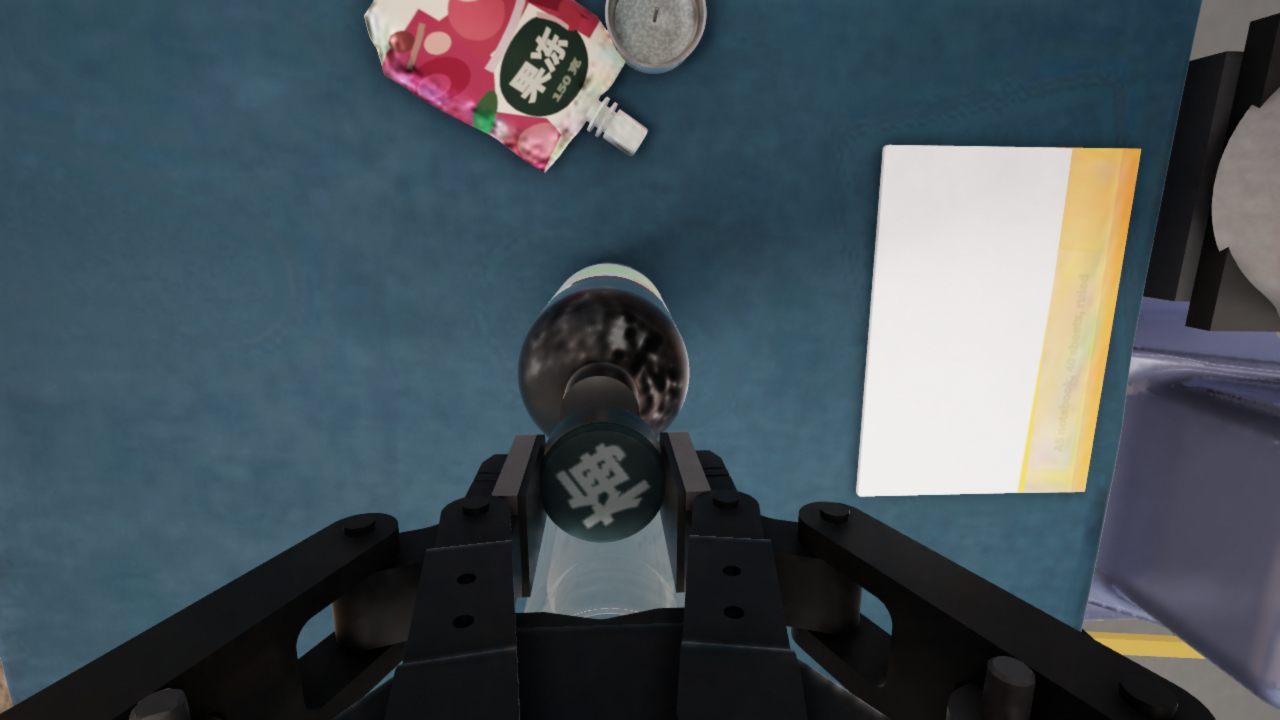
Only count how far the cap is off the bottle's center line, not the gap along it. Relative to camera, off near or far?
Far

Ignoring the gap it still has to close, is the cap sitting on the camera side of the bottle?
No

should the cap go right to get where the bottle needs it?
no
